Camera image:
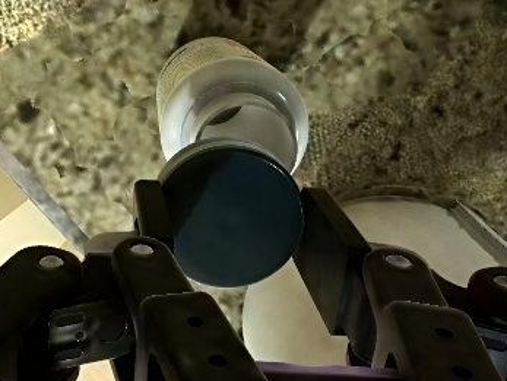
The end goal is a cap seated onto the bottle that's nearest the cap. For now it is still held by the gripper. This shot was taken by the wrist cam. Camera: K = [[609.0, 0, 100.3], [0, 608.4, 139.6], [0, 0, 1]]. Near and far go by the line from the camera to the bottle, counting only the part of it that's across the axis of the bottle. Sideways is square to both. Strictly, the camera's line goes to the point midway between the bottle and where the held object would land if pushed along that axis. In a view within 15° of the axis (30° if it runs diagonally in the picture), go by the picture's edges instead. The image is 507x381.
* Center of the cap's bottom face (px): (221, 203)
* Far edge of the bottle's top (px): (264, 196)
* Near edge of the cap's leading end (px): (193, 141)
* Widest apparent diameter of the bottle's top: 106 px
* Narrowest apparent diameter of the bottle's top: 97 px
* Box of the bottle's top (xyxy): [192, 101, 297, 200]
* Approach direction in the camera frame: [0.07, -0.26, 0.96]
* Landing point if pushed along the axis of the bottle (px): (214, 182)
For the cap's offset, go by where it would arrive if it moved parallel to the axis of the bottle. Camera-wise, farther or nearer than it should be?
Farther
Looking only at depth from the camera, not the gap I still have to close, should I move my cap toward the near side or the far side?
Toward the near side.
